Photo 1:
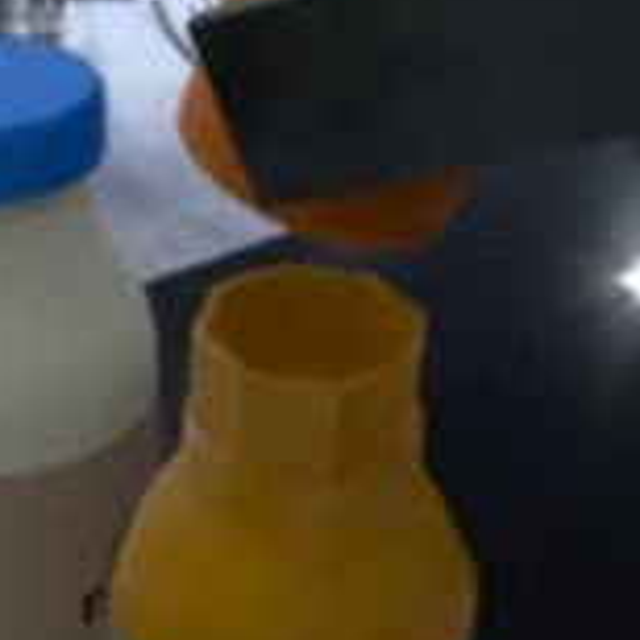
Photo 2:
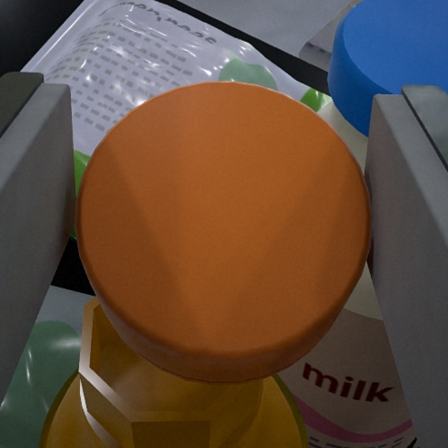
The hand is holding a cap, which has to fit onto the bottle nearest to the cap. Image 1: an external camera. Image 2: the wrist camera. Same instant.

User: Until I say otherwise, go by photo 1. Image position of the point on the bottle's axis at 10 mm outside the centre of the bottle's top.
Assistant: [316, 245]
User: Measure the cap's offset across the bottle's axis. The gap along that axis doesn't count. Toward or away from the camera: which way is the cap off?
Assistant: Away from the camera
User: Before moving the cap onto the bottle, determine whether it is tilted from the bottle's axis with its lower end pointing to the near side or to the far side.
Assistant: Far side
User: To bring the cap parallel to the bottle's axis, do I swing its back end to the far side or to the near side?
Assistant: Far side
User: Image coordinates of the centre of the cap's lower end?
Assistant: [313, 161]
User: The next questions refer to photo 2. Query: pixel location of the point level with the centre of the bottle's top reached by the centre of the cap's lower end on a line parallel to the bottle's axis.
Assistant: [217, 323]
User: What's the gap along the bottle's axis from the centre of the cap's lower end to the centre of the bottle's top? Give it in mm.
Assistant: 16.9 mm
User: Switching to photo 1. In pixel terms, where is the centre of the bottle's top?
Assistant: [310, 322]
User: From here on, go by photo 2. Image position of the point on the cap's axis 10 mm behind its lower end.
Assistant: [222, 229]
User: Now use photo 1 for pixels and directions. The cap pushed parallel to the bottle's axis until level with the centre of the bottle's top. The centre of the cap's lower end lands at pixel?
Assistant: [305, 290]
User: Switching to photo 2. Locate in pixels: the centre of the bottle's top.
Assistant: [170, 335]
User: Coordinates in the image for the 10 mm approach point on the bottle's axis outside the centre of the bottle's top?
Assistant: [169, 297]
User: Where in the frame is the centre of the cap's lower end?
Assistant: [220, 254]
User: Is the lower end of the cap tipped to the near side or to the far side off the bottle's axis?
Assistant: Far side
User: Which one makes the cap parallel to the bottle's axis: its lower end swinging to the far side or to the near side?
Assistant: Near side
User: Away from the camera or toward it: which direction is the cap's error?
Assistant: Away from the camera.
